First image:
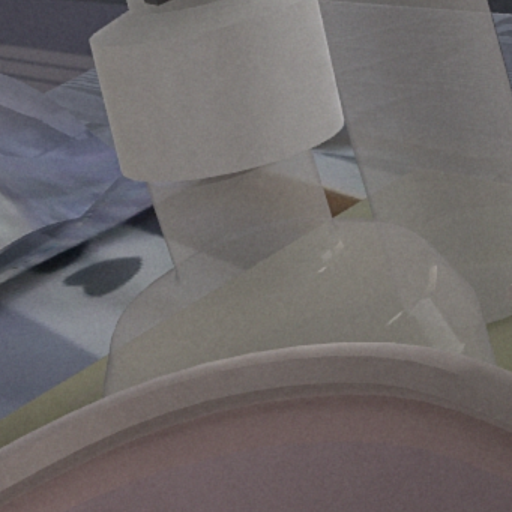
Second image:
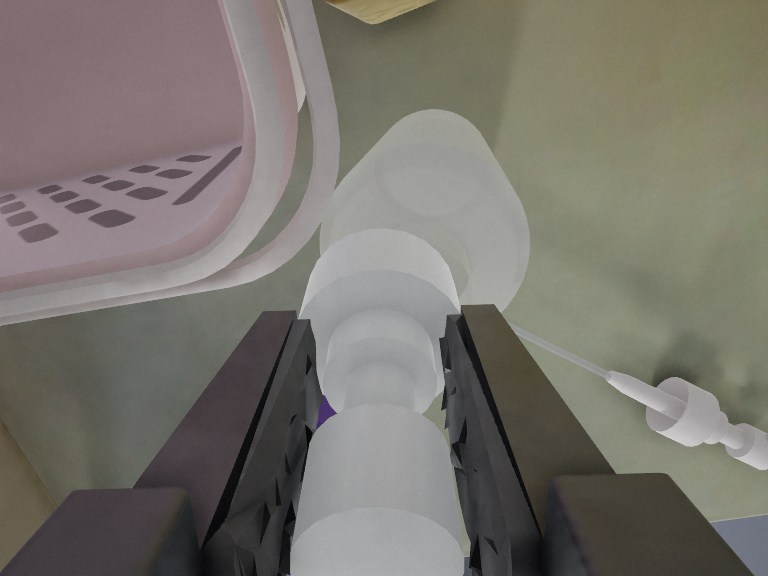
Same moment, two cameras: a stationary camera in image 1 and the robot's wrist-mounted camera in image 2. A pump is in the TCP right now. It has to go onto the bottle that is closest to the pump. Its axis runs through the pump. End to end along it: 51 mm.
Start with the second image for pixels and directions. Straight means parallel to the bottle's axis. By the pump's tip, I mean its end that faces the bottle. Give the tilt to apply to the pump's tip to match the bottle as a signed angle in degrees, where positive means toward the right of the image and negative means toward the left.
+6°
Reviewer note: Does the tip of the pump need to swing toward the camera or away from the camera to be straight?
The tip needs to swing 7° away from the camera.
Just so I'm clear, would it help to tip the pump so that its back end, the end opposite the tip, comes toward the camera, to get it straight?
Yes
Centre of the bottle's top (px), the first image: (256, 254)
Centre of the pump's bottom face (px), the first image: (232, 149)
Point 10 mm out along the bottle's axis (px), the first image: (231, 177)
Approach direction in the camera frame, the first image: [0.31, 0.90, 0.29]
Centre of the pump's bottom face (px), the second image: (381, 295)
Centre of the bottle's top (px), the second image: (420, 269)
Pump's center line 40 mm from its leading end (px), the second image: (375, 486)
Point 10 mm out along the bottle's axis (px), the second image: (418, 288)
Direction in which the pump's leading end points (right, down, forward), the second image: [0.01, -0.50, 0.87]
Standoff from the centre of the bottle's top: 15.4 mm
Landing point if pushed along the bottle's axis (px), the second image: (389, 265)
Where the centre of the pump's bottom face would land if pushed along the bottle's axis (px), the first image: (271, 271)
